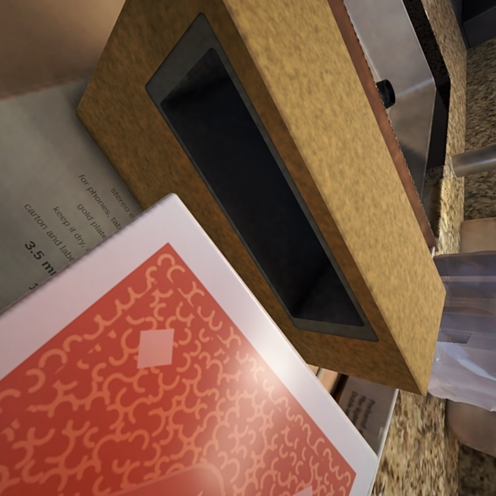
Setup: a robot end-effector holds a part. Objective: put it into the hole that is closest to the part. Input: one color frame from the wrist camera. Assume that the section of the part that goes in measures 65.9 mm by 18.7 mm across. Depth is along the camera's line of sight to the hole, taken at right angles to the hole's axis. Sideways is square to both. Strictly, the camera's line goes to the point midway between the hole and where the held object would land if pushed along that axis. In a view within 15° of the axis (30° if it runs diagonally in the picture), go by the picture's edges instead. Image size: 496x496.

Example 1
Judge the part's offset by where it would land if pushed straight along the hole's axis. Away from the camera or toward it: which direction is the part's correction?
Toward the camera.
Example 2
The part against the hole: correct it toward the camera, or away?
toward the camera
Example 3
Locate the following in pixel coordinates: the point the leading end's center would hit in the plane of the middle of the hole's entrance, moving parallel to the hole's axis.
(307, 266)
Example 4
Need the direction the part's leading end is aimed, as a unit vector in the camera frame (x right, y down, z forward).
[0.60, -0.58, 0.55]
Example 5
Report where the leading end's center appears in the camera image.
(261, 335)
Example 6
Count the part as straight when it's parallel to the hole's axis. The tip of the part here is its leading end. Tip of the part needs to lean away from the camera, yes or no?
Yes
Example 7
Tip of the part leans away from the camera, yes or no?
No
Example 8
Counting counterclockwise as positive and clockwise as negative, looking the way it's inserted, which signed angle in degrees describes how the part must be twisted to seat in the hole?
-4.8°
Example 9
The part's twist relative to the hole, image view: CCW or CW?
CCW
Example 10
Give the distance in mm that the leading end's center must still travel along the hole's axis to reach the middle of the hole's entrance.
21.4 mm
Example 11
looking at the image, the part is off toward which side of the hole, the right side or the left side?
the right side
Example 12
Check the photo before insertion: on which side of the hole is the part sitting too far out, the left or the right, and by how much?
The right, 15.7 mm
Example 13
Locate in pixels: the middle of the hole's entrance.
(264, 217)
